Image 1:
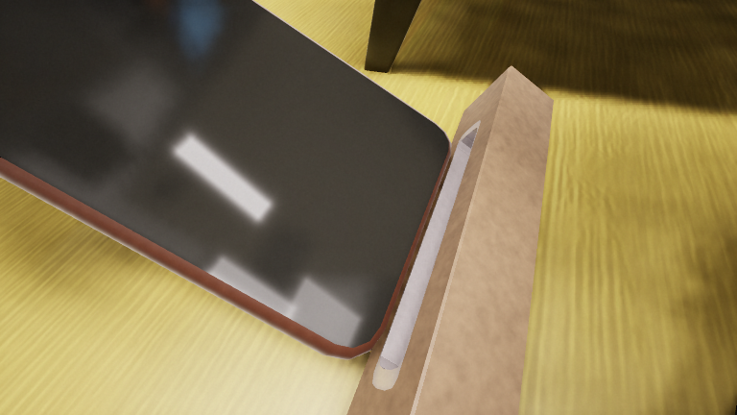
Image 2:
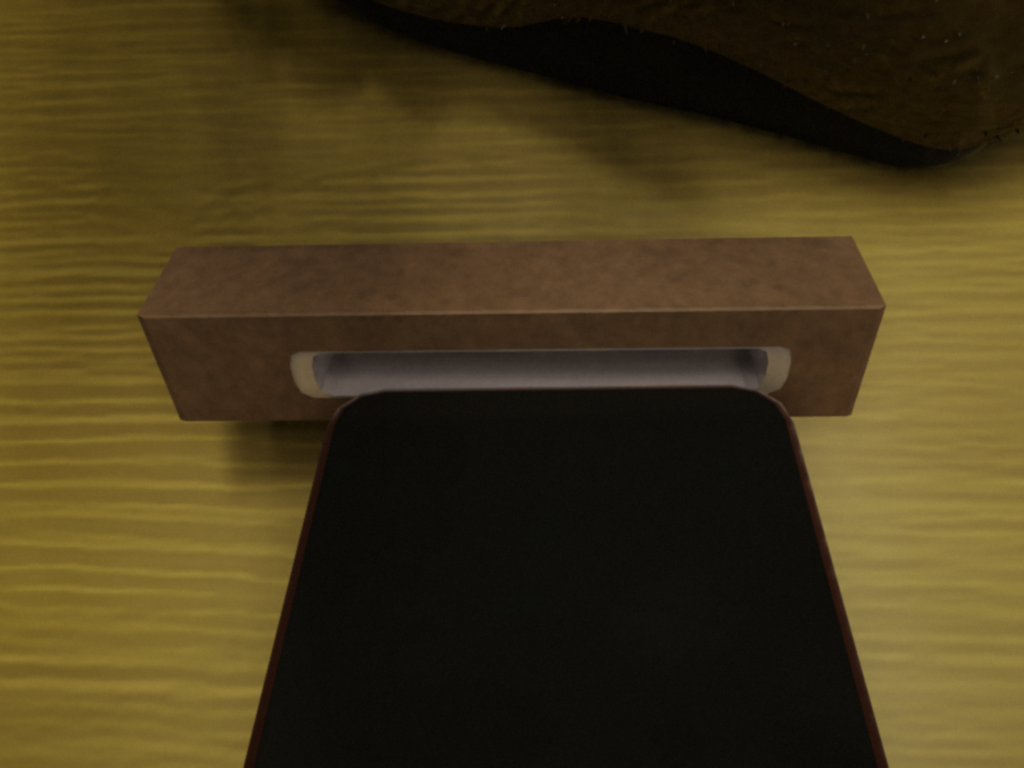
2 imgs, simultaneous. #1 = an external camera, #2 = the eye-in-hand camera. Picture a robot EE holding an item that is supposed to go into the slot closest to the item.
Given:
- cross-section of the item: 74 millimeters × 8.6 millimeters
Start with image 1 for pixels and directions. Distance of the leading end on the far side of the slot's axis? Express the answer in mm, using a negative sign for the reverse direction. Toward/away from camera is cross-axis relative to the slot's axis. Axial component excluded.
1.2
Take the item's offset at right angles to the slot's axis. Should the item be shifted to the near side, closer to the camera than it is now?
Yes
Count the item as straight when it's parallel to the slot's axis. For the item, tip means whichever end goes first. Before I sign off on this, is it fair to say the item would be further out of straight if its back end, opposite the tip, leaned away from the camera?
Yes
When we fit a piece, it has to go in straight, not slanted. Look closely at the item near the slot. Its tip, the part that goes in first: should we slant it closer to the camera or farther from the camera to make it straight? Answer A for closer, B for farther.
B
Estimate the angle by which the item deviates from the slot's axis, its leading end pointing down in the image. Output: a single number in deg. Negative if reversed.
-2
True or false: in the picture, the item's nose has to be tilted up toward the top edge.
False
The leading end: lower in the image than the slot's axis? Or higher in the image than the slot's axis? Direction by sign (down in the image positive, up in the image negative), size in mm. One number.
4.7
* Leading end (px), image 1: (419, 231)
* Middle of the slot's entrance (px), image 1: (437, 221)
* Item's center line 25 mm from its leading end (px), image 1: (339, 180)
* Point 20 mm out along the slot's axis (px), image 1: (375, 179)
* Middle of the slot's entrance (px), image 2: (537, 373)
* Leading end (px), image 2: (556, 399)
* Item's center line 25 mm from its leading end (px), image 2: (557, 523)
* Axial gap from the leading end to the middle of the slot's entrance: 2.3 mm
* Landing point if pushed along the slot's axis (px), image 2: (556, 389)
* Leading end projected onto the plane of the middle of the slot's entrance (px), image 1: (426, 235)
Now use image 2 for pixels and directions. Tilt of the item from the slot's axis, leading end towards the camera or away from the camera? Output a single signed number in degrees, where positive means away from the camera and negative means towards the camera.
-3
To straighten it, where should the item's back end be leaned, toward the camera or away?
It should be leaned toward the camera.
